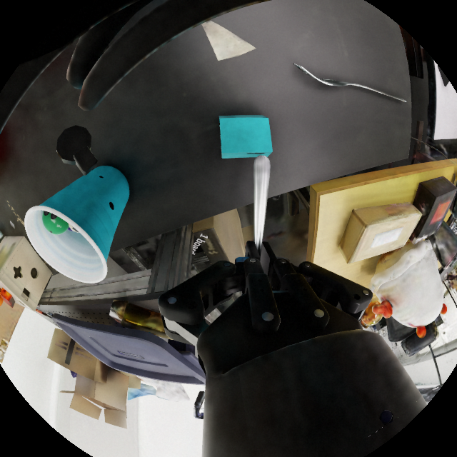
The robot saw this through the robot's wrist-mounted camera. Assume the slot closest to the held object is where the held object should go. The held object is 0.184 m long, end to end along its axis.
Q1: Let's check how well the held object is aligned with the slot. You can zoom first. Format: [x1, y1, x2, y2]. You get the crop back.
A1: [220, 110, 320, 210]
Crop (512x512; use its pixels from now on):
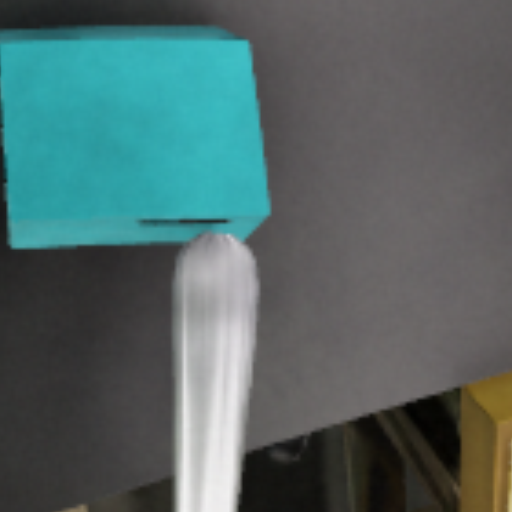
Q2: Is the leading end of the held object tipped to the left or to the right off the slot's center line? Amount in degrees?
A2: right, 6°
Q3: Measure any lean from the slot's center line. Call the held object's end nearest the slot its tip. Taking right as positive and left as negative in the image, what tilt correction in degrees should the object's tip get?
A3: -6°
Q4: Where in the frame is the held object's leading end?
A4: (217, 233)
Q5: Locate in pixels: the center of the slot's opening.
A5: (182, 222)
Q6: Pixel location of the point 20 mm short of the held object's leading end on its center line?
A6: (215, 344)
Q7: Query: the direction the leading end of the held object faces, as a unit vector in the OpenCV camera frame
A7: [0.03, -0.99, -0.17]
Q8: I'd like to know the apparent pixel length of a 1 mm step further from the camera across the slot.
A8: 1.5
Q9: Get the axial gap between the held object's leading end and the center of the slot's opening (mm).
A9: 2.5 mm
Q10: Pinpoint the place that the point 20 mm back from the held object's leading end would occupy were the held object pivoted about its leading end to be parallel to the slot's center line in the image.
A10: (226, 343)
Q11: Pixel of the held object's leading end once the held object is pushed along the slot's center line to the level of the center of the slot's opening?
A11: (215, 220)
